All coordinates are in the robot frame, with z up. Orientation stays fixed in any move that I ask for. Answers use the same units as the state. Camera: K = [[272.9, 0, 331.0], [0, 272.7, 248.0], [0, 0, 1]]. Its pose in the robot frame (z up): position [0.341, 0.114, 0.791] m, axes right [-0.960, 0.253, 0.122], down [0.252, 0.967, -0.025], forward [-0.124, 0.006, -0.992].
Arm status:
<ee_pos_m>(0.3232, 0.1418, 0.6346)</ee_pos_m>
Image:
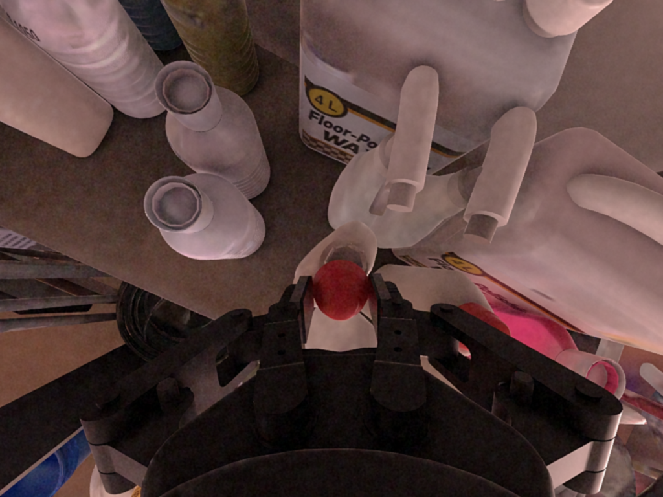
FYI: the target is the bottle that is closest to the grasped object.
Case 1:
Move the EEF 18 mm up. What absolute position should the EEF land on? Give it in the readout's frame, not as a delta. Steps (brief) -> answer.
Now at (0.3232, 0.1418, 0.6346)
Move by (0.0000, 0.0000, 0.0180)
x: 0.3232 + 0.0000 = 0.3232
y: 0.1418 + 0.0000 = 0.1418
z: 0.6346 + 0.0180 = 0.6526
So: (0.3232, 0.1418, 0.6526)

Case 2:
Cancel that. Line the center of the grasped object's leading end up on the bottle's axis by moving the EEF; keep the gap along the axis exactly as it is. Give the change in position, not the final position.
(-0.0094, -0.0118, 0.0000)
